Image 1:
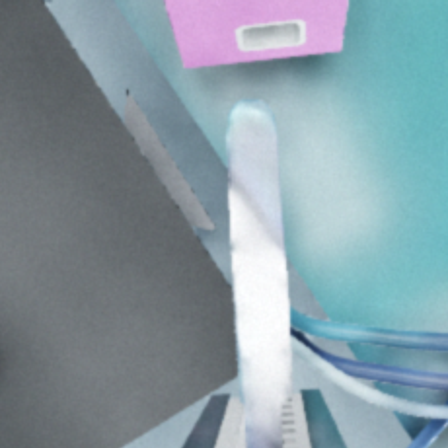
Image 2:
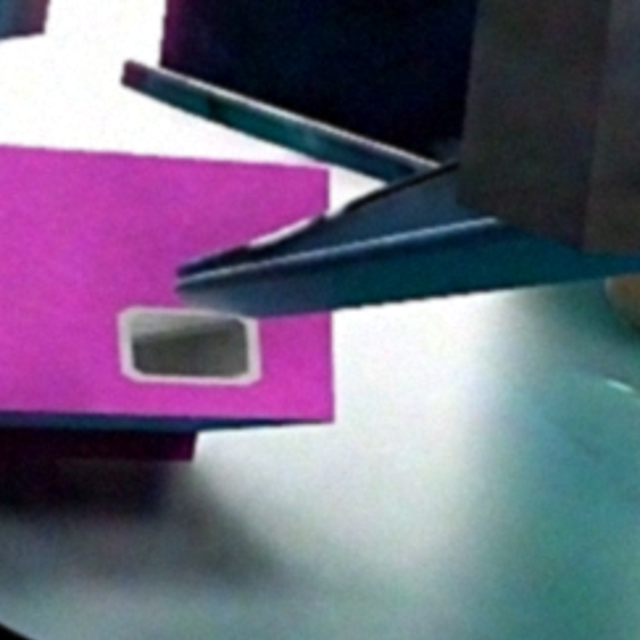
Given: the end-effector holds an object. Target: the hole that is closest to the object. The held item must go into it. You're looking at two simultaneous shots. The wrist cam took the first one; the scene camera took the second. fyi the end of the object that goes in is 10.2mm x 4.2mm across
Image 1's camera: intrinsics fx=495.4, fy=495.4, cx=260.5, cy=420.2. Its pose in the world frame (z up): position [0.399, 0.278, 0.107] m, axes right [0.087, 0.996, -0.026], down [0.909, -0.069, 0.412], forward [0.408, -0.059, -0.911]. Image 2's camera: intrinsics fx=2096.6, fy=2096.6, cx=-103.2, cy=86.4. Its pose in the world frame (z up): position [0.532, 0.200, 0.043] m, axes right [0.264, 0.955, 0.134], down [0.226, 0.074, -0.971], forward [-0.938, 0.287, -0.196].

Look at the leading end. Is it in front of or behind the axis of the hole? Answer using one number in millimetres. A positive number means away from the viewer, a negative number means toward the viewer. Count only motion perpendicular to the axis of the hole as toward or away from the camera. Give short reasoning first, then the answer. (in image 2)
Image 2: leading end at (211, 292), hole at (190, 346)
Image 1: leading end at (250, 104), hole at (271, 36)
Let g be the gap along the axis, d the offset away from image 2's camera, and s the offset downward in image 2
s ≈ -4.1 mm
In image 2 it looks 2.4 mm out along the axis: 0.43 g + 0.9 d + 0.02 s = 2.4
In image 1 it looks 9.8 mm out along the axis: 0.8 g - 0.11 d + 0.59 s = 9.8
Solving: g = 14.7 mm, d = -4.3 mm
Final answer: -4.3
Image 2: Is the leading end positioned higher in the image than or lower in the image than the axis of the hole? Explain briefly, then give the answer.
Leading end at (211, 292), hole at (190, 346)
Gap along the axis ≈ 14.7 mm
Pushed straight in, it lands at (138, 307)
Its miss has a component of 46.9 px toward the top of the picture
Scale that way ≈ 11.46 px/mm
Offset = 46.9 / 11.46 = 4.1 mm
Final answer: higher
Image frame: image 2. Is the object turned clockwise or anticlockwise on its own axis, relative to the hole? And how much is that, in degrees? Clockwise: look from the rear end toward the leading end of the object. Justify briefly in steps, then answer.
Across its leading end, its midline runs from (208, 311) to (214, 273)
Matched to the hole, that would run from (211, 311) to (210, 273)
So it's rolled about 10° clockwise
Final answer: clockwise, 10°
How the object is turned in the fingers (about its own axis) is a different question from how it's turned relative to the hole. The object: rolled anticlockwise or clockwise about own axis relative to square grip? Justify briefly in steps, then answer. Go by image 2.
Across its leading end, its midline runs from (208, 311) to (214, 273)
Square in the fingers, that would run from (211, 311) to (211, 273)
So it's rolled about 9° clockwise
Final answer: clockwise
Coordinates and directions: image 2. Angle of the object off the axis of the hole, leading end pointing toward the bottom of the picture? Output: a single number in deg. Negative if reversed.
1
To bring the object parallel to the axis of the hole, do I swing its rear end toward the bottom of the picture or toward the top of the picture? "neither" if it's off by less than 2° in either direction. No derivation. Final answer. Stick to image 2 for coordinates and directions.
neither
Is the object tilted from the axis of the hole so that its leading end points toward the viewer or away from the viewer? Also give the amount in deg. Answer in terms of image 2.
0°
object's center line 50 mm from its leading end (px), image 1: (265, 366)
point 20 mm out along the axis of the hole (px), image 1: (278, 138)
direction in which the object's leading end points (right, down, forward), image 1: [-0.06, -1.00, 0.00]
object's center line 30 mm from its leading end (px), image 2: (399, 247)
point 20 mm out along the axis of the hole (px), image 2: (297, 329)
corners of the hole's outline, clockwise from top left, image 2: (130, 312), (248, 318), (248, 378), (130, 374)
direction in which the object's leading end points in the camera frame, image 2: [-0.29, 0.19, 0.94]
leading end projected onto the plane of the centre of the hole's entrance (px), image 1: (244, 26)
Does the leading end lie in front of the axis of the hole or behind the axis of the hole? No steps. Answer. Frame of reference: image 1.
in front
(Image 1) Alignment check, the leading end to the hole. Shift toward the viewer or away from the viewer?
away
